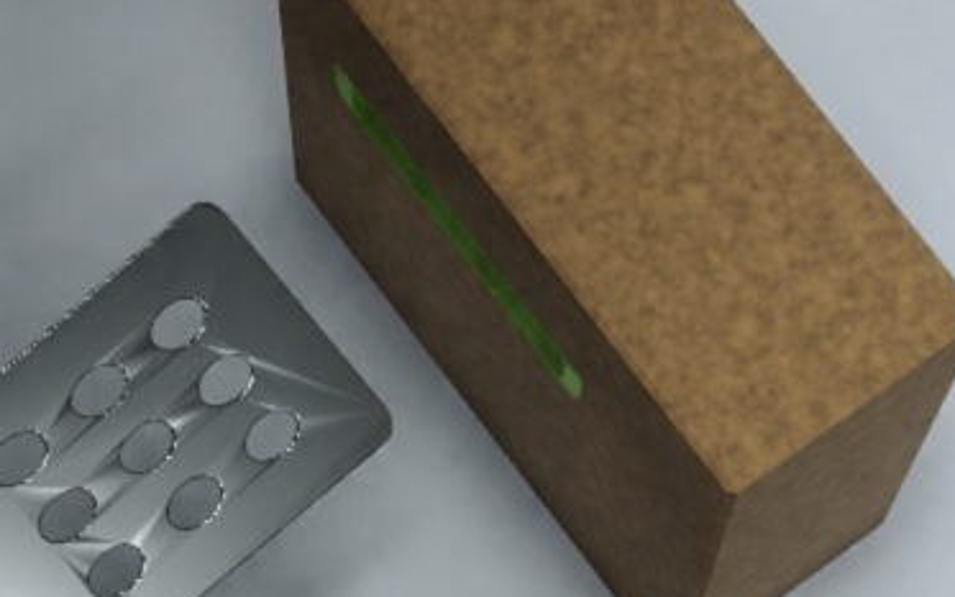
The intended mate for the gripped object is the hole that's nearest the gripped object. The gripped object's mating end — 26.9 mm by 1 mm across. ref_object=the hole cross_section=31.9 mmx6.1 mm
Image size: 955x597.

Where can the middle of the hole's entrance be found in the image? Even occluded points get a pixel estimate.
(456,232)
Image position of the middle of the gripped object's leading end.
(306,311)
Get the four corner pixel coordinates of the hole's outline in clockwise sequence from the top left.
(350,82), (565,361), (562,381), (352,107)
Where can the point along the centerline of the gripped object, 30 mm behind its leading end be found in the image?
(44,532)
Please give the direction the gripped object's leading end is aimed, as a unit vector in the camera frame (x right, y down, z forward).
[0.66, -0.64, 0.39]
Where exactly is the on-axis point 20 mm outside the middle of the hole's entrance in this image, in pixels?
(269,356)
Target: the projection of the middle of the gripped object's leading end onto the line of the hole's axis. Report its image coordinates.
(317,325)
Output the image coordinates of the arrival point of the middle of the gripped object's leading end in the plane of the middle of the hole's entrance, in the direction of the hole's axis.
(446,218)
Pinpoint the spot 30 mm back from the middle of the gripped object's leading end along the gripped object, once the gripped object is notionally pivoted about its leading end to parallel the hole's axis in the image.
(15,504)
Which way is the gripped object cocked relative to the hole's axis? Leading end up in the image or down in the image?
up
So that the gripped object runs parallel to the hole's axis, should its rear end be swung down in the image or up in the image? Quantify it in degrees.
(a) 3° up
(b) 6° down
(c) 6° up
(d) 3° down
c
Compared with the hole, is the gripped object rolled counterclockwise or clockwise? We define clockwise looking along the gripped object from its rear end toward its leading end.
clockwise
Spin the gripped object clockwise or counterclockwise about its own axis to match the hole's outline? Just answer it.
counterclockwise
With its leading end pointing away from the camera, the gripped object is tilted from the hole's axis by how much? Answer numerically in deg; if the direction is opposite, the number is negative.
7
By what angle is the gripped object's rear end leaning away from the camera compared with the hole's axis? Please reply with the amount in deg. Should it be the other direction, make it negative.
-7
